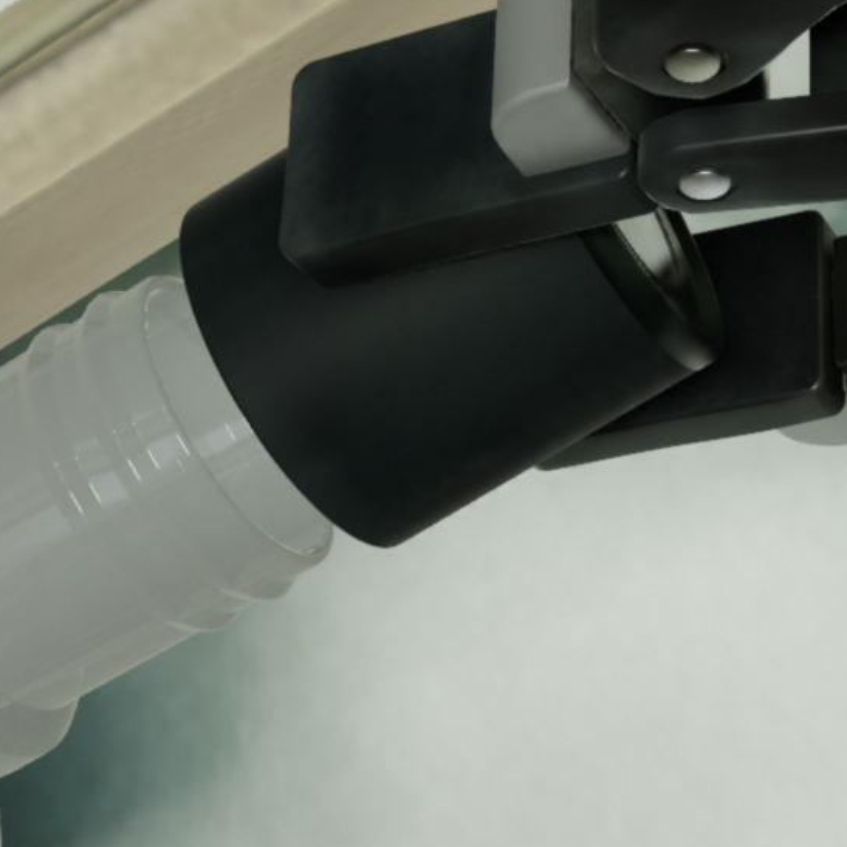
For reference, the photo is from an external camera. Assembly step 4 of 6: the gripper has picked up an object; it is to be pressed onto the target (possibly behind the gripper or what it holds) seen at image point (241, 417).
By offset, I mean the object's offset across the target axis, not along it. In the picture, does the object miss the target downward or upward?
It misses upward in the picture.
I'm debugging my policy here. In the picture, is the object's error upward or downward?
Upward
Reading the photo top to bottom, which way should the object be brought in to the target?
Toward the bottom
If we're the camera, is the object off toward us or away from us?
away from us
